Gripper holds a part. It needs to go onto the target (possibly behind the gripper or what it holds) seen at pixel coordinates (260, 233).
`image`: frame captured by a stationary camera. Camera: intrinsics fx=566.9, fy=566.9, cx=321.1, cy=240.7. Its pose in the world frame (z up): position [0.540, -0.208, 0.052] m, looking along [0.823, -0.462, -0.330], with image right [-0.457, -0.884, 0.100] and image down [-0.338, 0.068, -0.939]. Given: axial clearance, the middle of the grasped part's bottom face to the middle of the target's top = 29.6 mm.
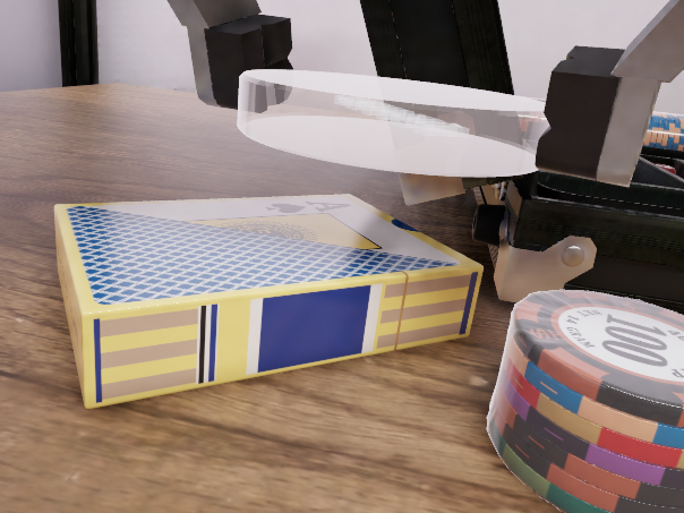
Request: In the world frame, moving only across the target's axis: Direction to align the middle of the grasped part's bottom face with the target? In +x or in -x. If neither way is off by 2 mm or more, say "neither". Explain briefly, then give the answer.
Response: Move right ≈ -26.3 mm, along [-0.48, -0.88, 0.00]
Move away from the camera ≈ 20.6 mm, along [0.88, -0.48, 0.00]
x: -26.3 × -0.48 + 20.6 × 0.88 = 30.8 mm
=> +x
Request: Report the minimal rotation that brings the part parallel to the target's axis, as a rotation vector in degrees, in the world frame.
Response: [0, 0, 0]
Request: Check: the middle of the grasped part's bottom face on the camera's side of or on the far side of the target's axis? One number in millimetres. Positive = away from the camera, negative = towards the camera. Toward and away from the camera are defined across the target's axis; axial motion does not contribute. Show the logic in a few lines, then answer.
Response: Leading end at (388, 140), target at (260, 233)
Gap along the axis ≈ 29.6 mm
Pushed straight on, it lands at (369, 275)
Its miss has a component of 30.8 px towards the camera
Scale that way ≈ 1.49 px/mm
Offset = 30.8 / 1.49 = 20.7 mm
=> -20.7
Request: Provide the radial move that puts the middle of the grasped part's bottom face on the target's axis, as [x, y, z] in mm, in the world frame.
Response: [30.6, 13.4, 0.0]
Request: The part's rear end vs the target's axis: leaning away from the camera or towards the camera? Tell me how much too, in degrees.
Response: 0 degrees
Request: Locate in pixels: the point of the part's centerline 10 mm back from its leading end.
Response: (395, 88)
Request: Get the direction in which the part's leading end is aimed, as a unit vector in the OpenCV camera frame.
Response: [-0.10, 0.94, 0.34]
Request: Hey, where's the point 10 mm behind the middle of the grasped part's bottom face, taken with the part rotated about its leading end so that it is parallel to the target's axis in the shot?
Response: (395, 88)
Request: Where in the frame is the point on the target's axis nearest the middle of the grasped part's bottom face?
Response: (269, 114)
